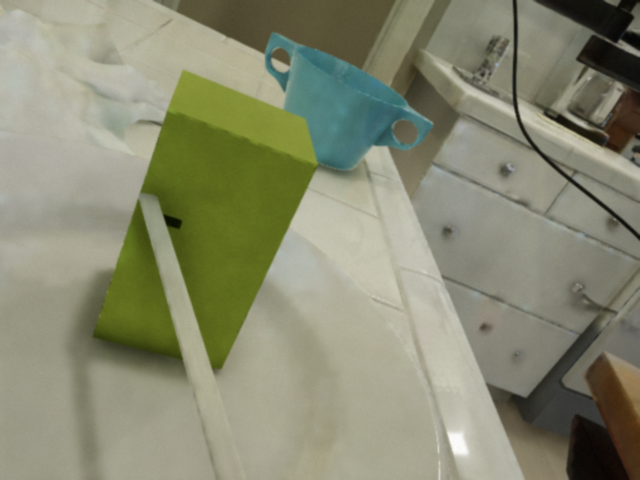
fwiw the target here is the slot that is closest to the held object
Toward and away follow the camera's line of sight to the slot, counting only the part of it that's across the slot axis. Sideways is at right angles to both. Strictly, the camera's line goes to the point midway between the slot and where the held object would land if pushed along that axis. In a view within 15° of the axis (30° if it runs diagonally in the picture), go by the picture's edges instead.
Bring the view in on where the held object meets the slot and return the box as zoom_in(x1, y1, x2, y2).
zoom_in(40, 80, 210, 250)
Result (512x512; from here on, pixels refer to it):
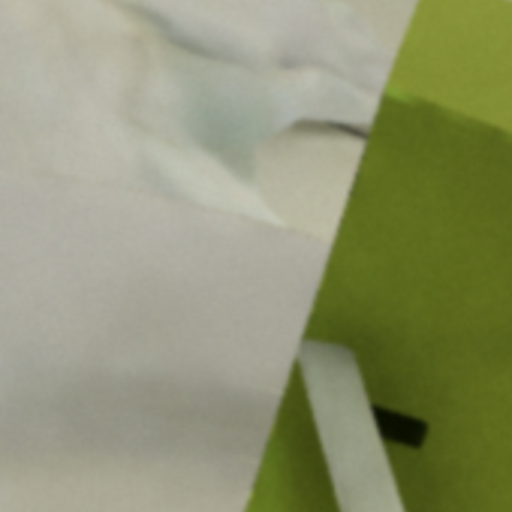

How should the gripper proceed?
Tilt the held object's rear end 18 degrees to the left and 2 degrees toward the viewer, pivoting on its leading end. Shift the held object 7 mm to the right and 6 mm away from the viewer. Then guide it straight in.

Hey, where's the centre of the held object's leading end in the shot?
x=323, y=348

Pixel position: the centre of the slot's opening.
x=389, y=425

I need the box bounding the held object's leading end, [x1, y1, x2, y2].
[294, 338, 352, 358]

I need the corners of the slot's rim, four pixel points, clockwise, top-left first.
x=356, y=399, x=431, y=423, x=421, y=450, x=346, y=426

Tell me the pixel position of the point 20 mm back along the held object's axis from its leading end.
x=361, y=483

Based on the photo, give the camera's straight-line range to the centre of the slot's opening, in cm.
16.4 cm

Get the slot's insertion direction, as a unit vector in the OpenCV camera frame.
[-0.11, -0.50, 0.86]

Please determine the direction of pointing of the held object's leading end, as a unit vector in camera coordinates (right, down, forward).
[-0.37, -0.59, 0.72]

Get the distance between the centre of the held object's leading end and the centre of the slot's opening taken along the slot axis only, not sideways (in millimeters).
1 mm

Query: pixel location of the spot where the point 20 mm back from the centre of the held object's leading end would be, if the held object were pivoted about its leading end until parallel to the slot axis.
x=285, y=459

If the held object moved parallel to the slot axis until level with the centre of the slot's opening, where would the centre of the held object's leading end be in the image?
x=325, y=342
